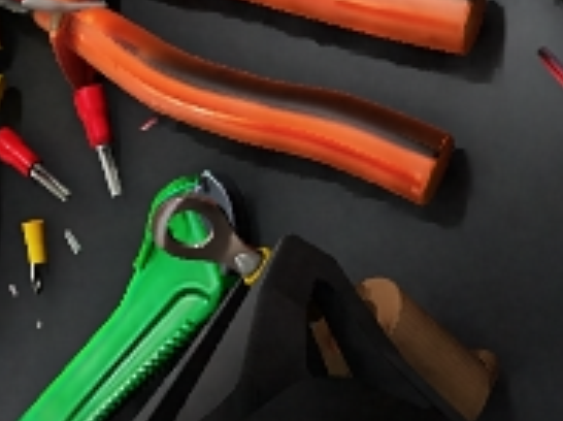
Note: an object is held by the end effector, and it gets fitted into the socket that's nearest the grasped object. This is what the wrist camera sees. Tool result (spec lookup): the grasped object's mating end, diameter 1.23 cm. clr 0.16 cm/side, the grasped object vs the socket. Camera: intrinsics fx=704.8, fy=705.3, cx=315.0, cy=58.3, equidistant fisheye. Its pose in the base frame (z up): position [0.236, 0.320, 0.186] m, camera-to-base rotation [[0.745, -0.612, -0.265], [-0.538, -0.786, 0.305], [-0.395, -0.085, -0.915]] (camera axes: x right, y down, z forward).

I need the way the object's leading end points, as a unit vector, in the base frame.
[0.14, -0.75, -0.64]
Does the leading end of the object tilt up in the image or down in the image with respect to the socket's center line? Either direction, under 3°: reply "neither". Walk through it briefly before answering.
Leading end at (320, 300)
30 mm back along its center line: (214, 241)
If it were straight, that would be at (228, 221)
The difference has a component of 24.8 px down in the image
At about 4.57 px/mm, that's 24.8 / 4.57 = 5.4 mm
Its rear end leans asin(5.4 / 30) = 10° that way, so its leading end points up in the image
=> Up
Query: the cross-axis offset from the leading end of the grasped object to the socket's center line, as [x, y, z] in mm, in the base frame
[1.5, -1.3, 1.9]
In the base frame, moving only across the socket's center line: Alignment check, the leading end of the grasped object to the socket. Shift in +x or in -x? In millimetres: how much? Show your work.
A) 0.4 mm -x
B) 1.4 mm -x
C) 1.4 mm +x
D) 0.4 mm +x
Move down in the image ≈ 0.0 mm, along [-0.86, -0.29, 0.43]
Move away from the camera ≈ -2.8 mm, along [-0.51, 0.48, -0.71]
x: 0.0 × -0.86 + -2.8 × -0.51 = 1.4 mm
=> C
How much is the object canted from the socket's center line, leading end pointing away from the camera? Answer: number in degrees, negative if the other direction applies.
1
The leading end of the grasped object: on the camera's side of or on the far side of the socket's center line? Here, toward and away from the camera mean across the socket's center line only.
Far side
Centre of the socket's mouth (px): (351, 326)
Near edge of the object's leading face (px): (330, 309)
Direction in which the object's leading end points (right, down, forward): [0.76, 0.56, 0.32]
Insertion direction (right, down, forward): [0.67, 0.70, 0.26]
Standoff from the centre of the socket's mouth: 9.4 mm
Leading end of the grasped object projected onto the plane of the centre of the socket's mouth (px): (346, 322)
